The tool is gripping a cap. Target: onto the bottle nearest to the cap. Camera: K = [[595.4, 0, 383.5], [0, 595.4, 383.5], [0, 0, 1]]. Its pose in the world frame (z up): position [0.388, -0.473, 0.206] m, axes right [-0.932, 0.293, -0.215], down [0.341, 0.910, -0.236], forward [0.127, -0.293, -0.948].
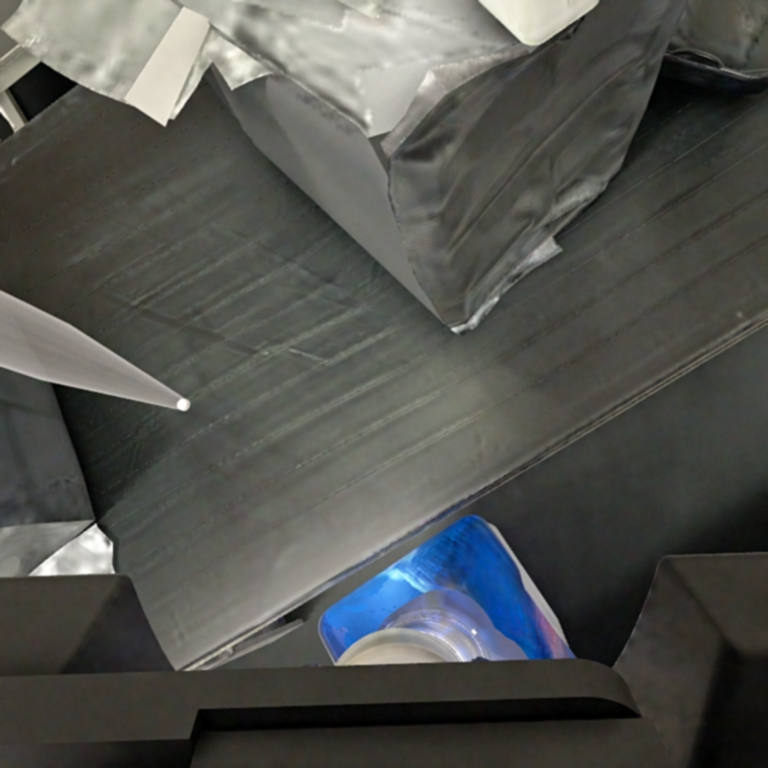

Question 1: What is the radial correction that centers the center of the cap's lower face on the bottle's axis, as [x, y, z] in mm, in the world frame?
[-3.8, -1.9, 0.0]
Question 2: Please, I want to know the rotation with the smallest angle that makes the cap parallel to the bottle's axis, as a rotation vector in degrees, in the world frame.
[2, 12, 0]
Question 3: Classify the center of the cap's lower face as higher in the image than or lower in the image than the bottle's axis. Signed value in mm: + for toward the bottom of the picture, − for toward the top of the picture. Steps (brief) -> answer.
Leading end at [398, 710], bottle at [414, 692]
Gap along the axis ≈ 6.6 mm
Pushed straight on, it lands at [403, 703]
Its miss has a component of 12.0 px toward the bottom of the picture
Scale that way ≈ 4.02 px/mm
Offset = 12.0 / 4.02 = 3.0 mm
=> 3.0
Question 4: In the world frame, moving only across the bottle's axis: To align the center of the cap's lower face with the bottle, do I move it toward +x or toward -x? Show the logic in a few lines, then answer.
Move to the right ≈ 3.0 mm, along [-0.95, 0.30, 0.00]
Move toward the bottom of the picture ≈ -3.0 mm, along [0.30, 0.95, 0.00]
x: 3.0 × -0.95 + -3.0 × 0.3 = -3.7 mm
=> -x
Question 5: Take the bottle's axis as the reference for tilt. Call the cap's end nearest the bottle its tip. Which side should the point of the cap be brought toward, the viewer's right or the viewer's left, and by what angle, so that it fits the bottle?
The viewer's right, 12°
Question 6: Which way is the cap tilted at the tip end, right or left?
Left
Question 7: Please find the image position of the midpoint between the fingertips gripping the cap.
[392, 674]
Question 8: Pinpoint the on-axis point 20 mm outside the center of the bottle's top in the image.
[400, 713]
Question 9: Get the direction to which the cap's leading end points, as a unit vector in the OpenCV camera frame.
[0.01, 0.27, 0.96]
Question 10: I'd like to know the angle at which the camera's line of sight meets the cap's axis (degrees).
13
